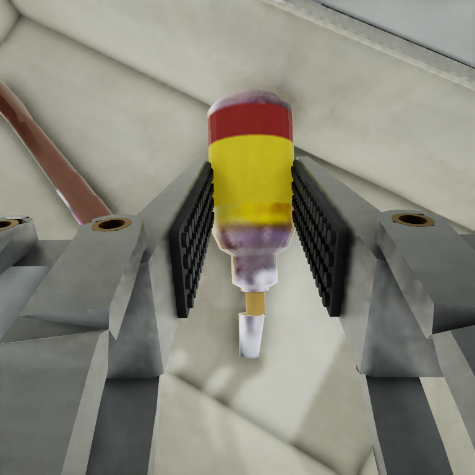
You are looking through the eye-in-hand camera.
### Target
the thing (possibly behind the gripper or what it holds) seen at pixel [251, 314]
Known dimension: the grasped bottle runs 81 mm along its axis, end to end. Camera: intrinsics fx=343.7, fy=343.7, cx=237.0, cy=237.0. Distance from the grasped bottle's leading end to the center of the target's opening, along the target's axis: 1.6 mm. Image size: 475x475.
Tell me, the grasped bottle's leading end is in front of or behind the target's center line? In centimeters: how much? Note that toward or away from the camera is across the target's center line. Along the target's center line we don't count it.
Can't tell exactly from this view: somewhere between 1.9 cm in front and 0.5 cm in front. A closer look or another angle would help.
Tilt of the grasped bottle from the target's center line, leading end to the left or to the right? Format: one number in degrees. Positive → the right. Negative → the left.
+5
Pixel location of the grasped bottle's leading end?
(255, 313)
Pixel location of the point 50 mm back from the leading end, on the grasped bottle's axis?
(251, 183)
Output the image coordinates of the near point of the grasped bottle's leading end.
(255, 315)
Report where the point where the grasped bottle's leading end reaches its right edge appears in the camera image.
(265, 313)
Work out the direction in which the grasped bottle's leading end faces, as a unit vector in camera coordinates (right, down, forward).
[0.03, 1.00, -0.02]
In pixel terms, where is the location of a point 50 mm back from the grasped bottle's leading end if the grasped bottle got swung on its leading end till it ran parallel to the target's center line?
(263, 185)
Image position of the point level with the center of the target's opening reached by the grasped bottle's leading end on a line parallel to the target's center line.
(255, 317)
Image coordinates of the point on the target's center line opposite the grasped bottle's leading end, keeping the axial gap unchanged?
(251, 310)
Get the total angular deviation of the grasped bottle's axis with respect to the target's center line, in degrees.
7°
